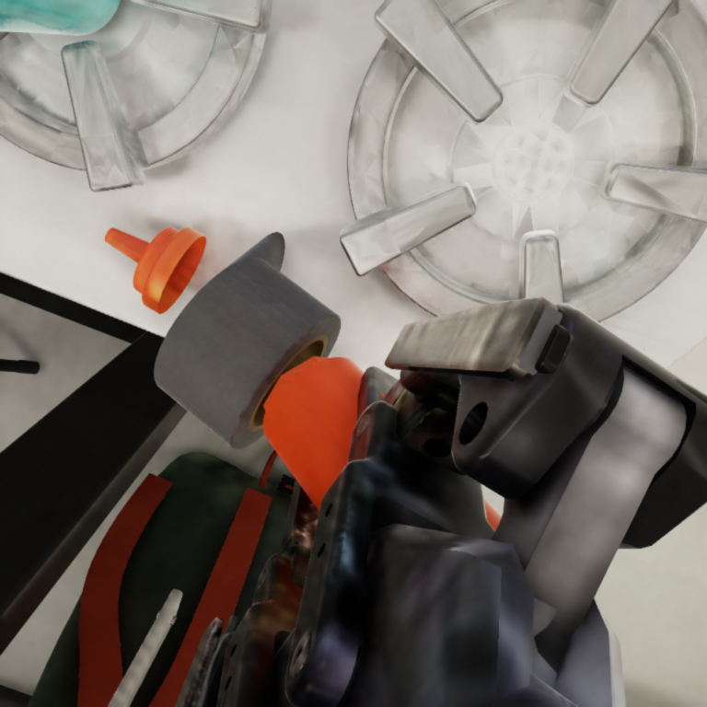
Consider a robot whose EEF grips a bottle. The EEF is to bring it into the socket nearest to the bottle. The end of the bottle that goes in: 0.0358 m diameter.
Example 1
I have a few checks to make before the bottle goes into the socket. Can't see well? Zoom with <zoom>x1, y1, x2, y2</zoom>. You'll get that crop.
<zoom>120, 240, 370, 490</zoom>
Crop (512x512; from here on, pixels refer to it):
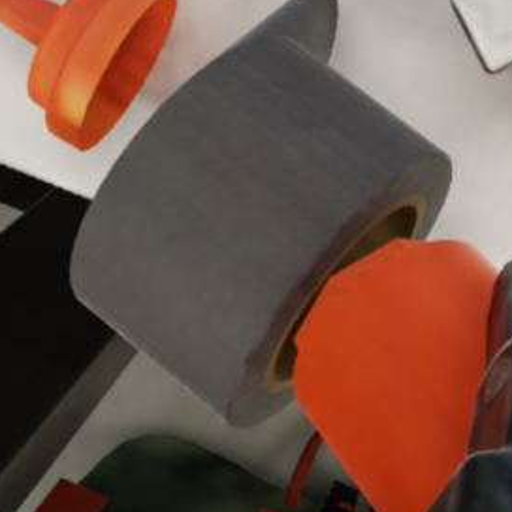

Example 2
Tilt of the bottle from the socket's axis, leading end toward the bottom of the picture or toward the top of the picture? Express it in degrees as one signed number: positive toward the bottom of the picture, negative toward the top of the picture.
-11

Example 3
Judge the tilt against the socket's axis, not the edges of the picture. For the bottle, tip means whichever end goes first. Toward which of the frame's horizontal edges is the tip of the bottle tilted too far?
Toward the top edge
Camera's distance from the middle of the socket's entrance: 20.8 cm
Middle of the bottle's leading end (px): (380, 313)
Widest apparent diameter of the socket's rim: 221 px
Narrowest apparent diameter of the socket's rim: 50 px

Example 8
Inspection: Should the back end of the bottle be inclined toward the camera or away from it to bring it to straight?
The back end should be inclined 24° away from the camera.
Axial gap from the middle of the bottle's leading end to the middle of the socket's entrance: 10.4 mm

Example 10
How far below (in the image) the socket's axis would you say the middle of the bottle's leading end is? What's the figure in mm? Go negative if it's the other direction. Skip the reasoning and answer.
-0.8

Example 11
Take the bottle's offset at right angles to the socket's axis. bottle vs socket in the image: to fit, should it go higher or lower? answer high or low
low

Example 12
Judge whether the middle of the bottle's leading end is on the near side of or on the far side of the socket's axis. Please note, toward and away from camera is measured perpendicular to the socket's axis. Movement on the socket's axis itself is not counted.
Near side

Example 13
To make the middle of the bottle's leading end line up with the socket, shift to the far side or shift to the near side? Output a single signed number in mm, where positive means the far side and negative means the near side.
19.5
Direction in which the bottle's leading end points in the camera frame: [-0.56, -0.60, 0.57]
